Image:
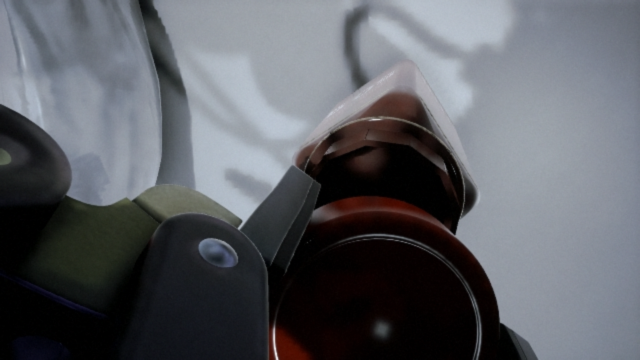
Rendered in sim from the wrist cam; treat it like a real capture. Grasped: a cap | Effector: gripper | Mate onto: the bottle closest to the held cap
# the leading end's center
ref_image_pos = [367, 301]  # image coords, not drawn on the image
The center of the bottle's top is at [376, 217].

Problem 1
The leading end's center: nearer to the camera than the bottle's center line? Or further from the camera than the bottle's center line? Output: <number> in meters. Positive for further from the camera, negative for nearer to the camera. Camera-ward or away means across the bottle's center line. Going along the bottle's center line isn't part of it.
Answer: 0.0103
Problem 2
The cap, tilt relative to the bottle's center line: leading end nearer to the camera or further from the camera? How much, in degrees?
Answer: 15° further
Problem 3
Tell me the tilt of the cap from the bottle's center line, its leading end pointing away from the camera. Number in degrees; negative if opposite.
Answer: 15
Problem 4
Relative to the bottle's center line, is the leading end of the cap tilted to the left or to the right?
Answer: Left
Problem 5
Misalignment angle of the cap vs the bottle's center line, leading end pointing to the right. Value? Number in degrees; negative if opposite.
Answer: -9
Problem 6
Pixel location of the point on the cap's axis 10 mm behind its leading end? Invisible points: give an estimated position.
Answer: [373, 323]
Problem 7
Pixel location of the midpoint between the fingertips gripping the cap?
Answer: [377, 279]
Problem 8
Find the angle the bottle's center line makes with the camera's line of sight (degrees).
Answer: 26
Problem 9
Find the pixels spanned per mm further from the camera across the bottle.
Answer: 3.8
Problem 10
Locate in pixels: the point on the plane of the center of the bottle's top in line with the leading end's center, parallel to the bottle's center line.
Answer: [374, 256]
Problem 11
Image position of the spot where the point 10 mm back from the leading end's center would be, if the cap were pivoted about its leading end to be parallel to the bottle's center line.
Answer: [362, 334]
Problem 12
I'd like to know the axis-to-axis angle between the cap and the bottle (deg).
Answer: 18
